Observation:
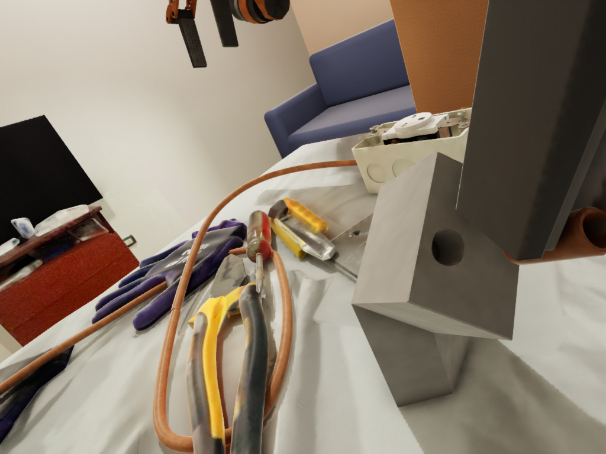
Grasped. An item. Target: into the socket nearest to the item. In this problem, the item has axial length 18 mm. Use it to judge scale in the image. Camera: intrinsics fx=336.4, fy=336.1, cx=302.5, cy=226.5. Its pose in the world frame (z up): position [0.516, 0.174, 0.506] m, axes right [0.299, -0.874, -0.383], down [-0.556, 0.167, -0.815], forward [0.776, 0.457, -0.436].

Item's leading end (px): (516,245)
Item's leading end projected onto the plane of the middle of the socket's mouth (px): (447,259)
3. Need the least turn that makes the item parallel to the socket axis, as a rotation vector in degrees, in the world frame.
[4, 0, 5]
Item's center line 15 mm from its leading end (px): (583,232)
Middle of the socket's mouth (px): (447,246)
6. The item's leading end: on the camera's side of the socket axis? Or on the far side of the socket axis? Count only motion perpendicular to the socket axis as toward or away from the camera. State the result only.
Camera's side
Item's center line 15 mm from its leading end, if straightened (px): (590,231)
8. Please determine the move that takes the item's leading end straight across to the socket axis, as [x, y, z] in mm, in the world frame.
[2.9, -0.7, 2.1]
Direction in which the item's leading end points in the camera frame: [-0.17, 0.21, 0.96]
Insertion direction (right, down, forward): [-0.29, 0.22, 0.93]
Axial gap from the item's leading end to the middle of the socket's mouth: 22.0 mm
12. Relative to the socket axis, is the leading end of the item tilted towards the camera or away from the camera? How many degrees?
Away, 6.9 degrees
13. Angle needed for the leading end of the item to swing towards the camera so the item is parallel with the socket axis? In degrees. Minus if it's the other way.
+6.9
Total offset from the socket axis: 3.7 mm
